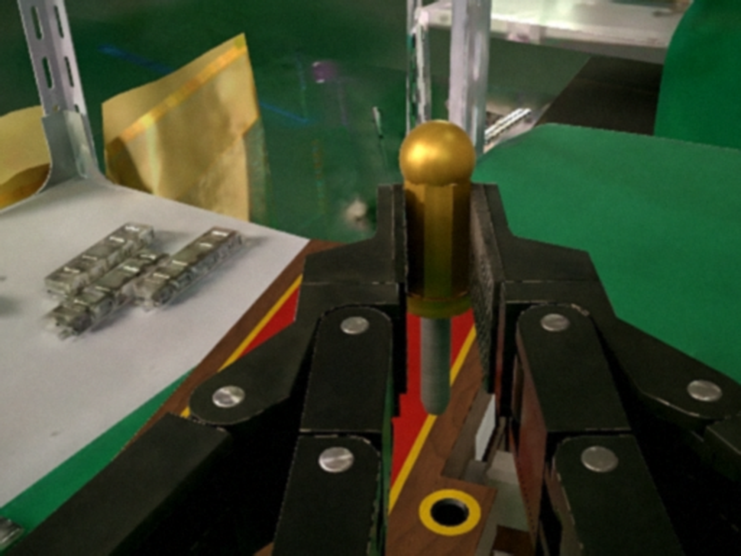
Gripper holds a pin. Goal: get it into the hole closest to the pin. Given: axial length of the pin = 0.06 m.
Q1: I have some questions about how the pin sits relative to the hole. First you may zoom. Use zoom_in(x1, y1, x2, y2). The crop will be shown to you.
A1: zoom_in(280, 186, 650, 556)
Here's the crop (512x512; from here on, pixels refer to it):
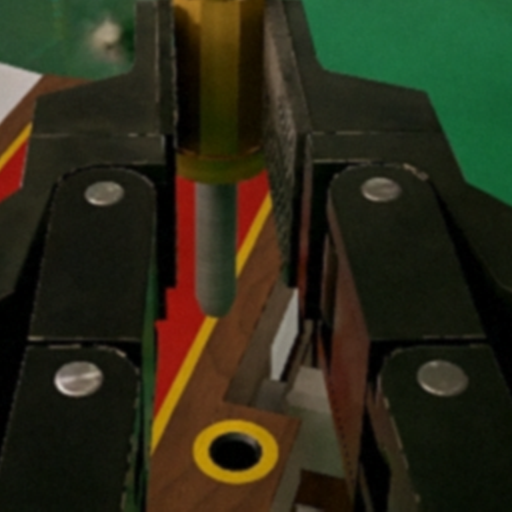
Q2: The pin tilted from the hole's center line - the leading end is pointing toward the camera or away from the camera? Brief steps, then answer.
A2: If it were straight, the pin would be seen about 50° from end-on
It's seen about 59° from end-on
Its tail end leans 59 - 50 = 9° away from the camera, so its leading end points toward the camera
=> toward
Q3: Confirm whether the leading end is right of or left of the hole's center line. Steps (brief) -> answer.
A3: Leading end at [215, 311], hole at [235, 450]
Gap along the axis ≈ 22.6 mm
Pushed straight in, it lands at [217, 423]
Its miss has a component of 17.3 px left
Scale that way ≈ 6.44 px/mm
Offset = 17.3 / 6.44 = 2.7 mm
=> left
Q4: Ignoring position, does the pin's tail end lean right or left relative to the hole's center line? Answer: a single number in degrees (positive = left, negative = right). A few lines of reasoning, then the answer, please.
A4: Leading end at [215, 311]
30 mm back along its center line: [217, 124]
If it were straight, that would be at [212, 139]
The difference has a component of 4.9 px right
At about 7.3 px/mm, that's 4.9 / 7.3 = 0.7 mm
Its tail end leans asin(0.7 / 30) = 1° that way, so its leading end points left
=> -1
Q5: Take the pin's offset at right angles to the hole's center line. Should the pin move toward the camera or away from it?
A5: toward
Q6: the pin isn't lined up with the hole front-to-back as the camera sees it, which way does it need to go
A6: forward, toward the camera
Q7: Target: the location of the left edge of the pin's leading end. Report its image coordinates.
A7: [198, 311]
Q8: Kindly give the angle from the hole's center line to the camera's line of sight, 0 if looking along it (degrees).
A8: 44°
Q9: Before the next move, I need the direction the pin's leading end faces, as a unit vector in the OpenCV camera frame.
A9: [0.02, 0.92, 0.38]
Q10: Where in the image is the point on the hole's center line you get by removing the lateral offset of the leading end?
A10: [234, 337]
